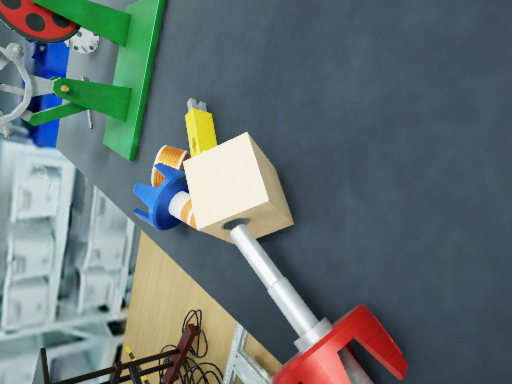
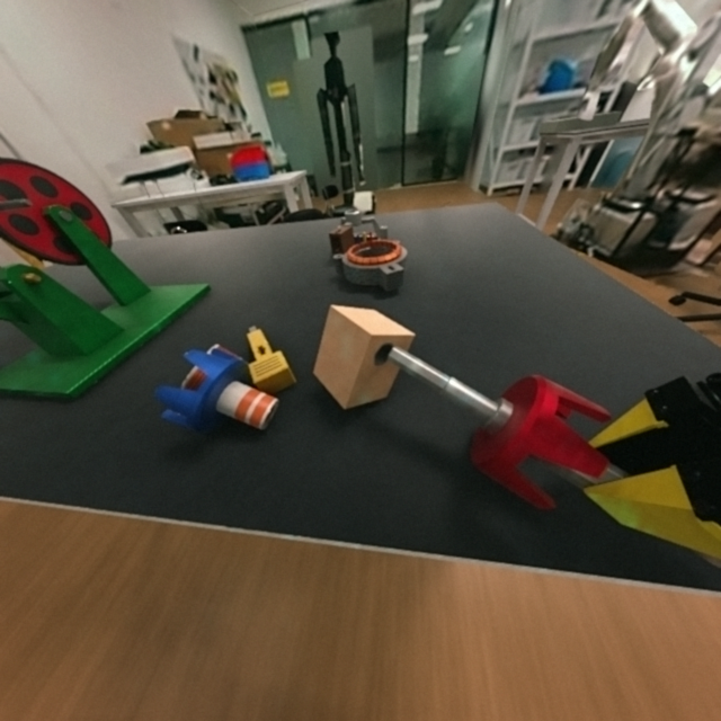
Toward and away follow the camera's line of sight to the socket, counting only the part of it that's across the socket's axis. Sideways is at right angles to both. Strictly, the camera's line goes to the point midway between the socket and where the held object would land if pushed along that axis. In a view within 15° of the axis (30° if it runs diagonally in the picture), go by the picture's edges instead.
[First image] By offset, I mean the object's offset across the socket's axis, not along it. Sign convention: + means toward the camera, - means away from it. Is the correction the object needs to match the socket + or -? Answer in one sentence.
The correction is -.
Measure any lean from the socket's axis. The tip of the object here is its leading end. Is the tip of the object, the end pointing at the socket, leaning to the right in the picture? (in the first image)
No
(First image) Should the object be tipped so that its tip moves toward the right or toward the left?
Its tip should move toward the right.
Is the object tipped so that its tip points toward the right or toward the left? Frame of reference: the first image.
Its tip points toward the left.
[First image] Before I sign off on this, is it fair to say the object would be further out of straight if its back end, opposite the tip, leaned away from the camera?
No
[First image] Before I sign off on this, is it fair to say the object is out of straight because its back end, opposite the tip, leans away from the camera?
No
